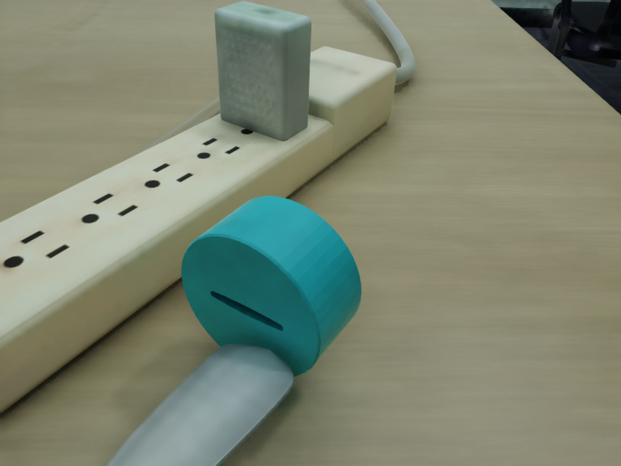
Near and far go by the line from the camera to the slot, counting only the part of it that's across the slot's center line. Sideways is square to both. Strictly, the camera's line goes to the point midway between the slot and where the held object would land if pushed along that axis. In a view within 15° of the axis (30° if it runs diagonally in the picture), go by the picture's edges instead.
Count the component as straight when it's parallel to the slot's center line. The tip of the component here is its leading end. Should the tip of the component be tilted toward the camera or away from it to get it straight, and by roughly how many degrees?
Toward the camera, 4°
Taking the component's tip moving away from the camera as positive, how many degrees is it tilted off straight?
4°
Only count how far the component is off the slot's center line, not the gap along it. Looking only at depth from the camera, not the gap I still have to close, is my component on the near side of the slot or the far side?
It's on the far side.
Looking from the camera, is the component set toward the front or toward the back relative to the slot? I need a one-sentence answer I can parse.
It is set toward the back.
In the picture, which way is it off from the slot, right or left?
right
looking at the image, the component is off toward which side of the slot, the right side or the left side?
the right side
